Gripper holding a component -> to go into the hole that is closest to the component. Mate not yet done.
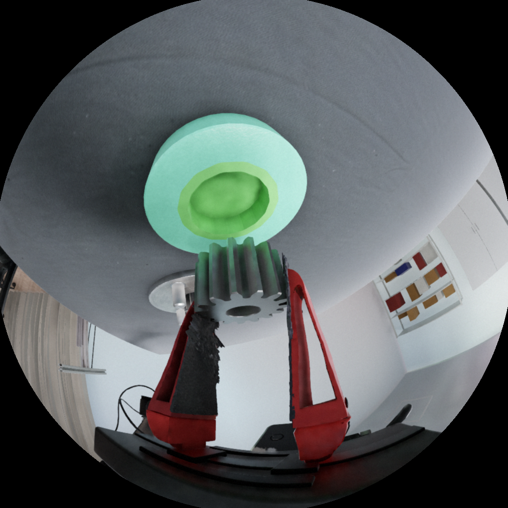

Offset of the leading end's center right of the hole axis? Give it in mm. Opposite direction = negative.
-3.4

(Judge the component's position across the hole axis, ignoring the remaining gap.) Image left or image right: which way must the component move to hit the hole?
Image right

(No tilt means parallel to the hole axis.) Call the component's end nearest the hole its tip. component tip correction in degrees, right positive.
-7

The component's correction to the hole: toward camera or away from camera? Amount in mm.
Toward camera, 11.3 mm.

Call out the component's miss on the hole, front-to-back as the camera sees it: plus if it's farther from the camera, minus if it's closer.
+11.3 mm

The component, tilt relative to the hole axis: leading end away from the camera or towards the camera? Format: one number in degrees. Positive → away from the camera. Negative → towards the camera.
5
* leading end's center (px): [237, 264]
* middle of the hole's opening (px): [229, 207]
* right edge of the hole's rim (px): [269, 198]
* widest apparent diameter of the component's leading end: 83 px
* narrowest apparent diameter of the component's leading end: 47 px
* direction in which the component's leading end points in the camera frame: [-0.14, -0.80, 0.59]
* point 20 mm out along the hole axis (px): [237, 234]
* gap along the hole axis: 29.7 mm
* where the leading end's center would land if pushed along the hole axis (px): [227, 222]
